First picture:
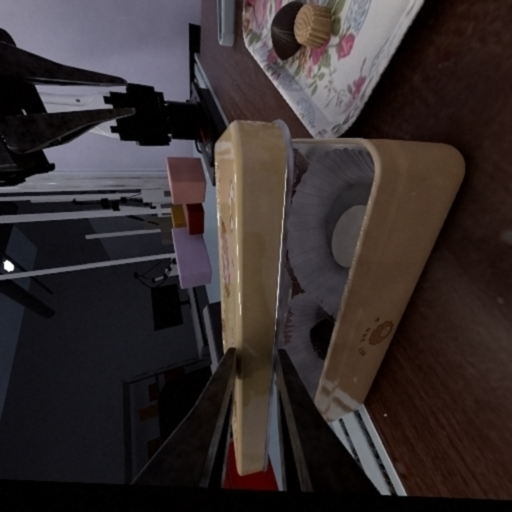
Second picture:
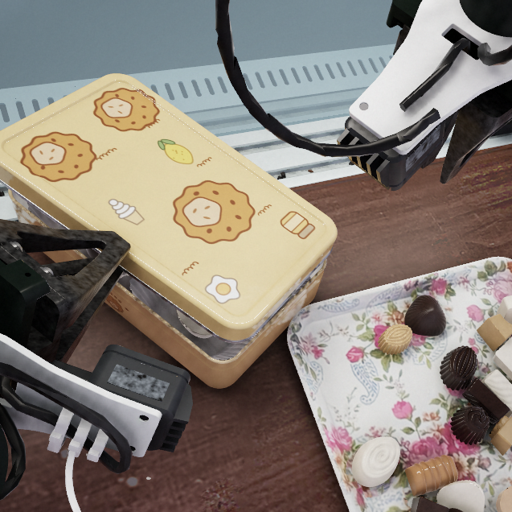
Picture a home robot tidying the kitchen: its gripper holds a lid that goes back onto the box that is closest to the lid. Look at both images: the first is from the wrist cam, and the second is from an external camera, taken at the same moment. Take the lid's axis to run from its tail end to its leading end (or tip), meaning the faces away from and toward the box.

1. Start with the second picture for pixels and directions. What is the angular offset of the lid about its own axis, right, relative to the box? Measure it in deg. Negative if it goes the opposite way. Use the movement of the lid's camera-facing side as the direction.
4
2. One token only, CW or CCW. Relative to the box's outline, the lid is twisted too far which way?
CCW
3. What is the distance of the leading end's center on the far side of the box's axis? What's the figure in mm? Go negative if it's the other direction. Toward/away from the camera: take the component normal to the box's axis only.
1.1
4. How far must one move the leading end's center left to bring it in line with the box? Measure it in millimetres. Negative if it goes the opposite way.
-1.0
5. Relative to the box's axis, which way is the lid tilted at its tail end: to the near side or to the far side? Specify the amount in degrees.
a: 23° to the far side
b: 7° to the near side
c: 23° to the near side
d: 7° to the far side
d
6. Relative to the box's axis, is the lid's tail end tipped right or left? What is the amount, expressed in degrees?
Right, 7°
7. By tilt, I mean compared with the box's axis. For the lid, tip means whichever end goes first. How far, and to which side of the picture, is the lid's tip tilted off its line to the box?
7° to the left
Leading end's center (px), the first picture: [249, 295]
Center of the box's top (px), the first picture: [277, 287]
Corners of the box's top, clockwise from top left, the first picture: [252, 138], [391, 136], [304, 444], [247, 329]
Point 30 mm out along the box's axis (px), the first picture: [238, 296]
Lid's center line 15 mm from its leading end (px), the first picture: [227, 298]
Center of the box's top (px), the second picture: [175, 225]
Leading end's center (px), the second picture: [172, 206]
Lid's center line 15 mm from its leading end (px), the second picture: [175, 191]
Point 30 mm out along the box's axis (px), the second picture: [174, 200]
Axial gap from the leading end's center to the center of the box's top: 21.5 mm
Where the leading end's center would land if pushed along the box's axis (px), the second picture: [173, 224]
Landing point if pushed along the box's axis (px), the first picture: [277, 289]
